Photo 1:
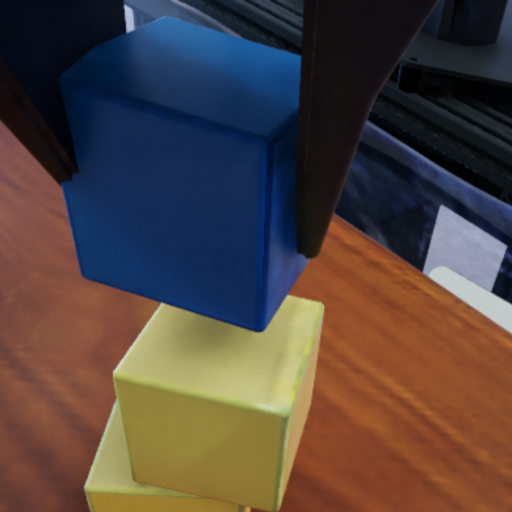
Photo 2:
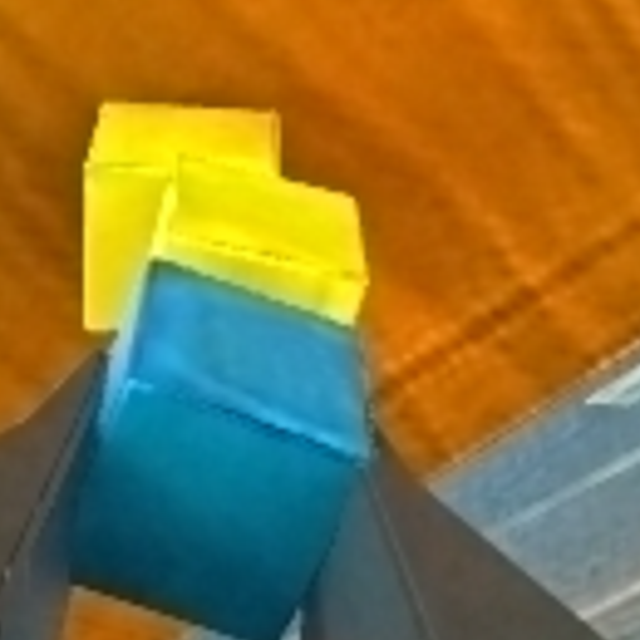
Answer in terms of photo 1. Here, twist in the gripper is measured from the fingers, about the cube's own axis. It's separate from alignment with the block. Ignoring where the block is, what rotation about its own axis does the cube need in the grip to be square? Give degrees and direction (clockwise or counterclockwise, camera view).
12° counterclockwise

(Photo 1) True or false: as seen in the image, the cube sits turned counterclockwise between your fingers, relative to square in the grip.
False

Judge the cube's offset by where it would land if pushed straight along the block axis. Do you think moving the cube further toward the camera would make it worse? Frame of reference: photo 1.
No

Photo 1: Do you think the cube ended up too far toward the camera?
No

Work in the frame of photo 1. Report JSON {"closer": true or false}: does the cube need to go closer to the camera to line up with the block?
{"closer": true}

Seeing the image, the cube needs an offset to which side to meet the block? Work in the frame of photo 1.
The right

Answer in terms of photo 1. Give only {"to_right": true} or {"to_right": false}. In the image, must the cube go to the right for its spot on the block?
{"to_right": true}

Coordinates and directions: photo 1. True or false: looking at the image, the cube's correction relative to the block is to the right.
True

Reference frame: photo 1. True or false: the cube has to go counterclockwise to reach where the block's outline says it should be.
True.

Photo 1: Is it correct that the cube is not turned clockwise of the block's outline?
No

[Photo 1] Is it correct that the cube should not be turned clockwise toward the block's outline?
Yes
